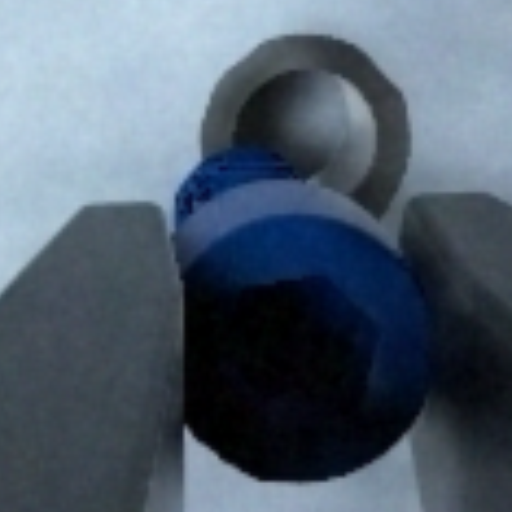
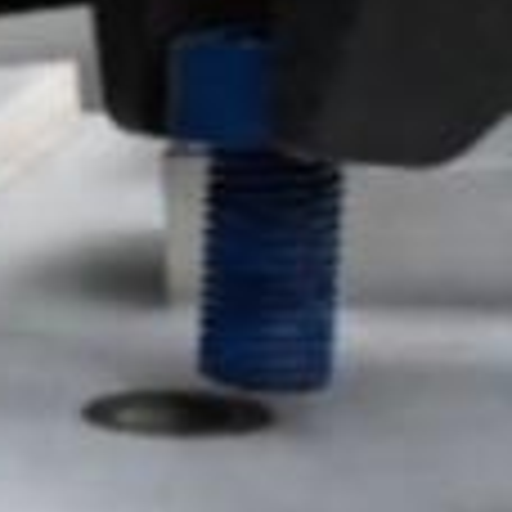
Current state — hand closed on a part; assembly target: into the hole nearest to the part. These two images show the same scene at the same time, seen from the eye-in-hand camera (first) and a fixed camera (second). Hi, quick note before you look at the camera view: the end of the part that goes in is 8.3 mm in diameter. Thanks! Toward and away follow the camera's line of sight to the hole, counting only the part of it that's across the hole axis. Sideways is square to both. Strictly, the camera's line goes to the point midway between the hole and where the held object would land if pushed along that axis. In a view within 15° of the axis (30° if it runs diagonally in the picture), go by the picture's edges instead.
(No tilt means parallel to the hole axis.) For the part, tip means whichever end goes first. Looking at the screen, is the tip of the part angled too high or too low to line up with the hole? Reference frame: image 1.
Too high
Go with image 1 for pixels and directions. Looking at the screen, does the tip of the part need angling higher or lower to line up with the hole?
Lower
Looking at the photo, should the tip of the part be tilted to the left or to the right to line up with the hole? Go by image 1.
To the left.
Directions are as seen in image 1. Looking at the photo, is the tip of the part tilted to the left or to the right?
To the right.
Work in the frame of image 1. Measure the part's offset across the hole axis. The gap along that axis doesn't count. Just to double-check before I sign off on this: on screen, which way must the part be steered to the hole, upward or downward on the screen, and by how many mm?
Upward, 3.7 mm
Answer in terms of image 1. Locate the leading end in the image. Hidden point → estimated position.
x=243, y=214
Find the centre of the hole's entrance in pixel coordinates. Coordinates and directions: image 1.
x=306, y=141
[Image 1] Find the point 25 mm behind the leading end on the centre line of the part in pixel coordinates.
x=291, y=330
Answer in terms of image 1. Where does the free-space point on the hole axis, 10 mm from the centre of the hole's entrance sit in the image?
x=336, y=168
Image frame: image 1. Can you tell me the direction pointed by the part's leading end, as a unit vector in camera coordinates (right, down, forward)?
[0.02, -0.12, 0.99]
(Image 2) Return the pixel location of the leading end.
x=262, y=377
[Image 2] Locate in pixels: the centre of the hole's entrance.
x=175, y=412
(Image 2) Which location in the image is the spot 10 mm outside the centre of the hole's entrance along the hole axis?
x=170, y=302
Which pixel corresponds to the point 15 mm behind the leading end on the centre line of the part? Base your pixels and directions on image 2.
x=270, y=200
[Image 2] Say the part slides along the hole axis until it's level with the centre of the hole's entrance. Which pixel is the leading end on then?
x=263, y=421
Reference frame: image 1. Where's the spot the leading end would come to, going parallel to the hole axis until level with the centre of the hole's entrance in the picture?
x=234, y=202
